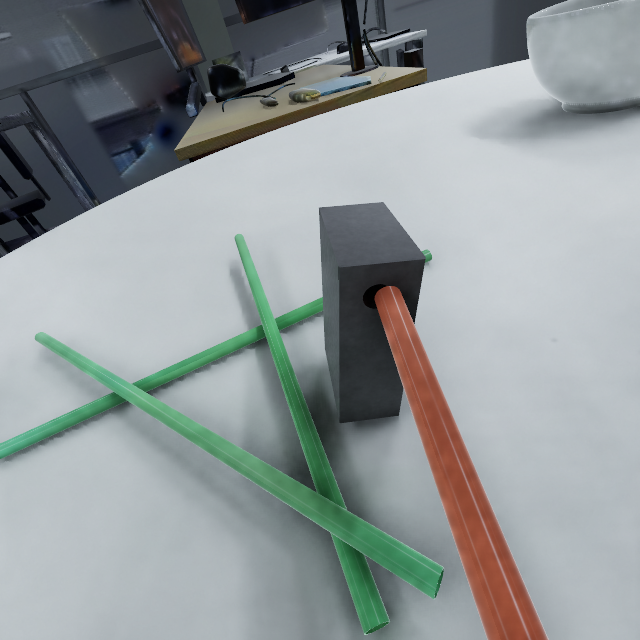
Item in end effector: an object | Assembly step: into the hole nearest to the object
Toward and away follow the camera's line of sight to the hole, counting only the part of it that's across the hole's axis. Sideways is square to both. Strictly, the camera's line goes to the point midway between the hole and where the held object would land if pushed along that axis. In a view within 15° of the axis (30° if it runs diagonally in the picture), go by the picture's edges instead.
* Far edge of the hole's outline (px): (382, 307)
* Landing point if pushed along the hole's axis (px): (386, 294)
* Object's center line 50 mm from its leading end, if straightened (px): (469, 463)
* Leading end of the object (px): (387, 296)
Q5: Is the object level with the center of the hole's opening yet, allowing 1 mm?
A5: Yes
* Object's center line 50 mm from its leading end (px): (457, 477)
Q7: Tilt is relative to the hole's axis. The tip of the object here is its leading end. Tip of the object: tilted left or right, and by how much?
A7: Right by 3°
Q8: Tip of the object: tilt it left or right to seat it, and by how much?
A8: Left by 3°
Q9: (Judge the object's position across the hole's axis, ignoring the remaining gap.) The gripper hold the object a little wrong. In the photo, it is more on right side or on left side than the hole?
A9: Right side
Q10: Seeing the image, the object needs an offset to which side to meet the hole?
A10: The left
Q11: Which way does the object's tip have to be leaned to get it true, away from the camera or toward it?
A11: Away
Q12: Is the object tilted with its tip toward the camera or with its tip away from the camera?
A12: It's tilted 5° with its tip toward the camera.
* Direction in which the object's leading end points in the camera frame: [-0.11, -0.69, 0.71]
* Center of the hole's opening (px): (377, 296)
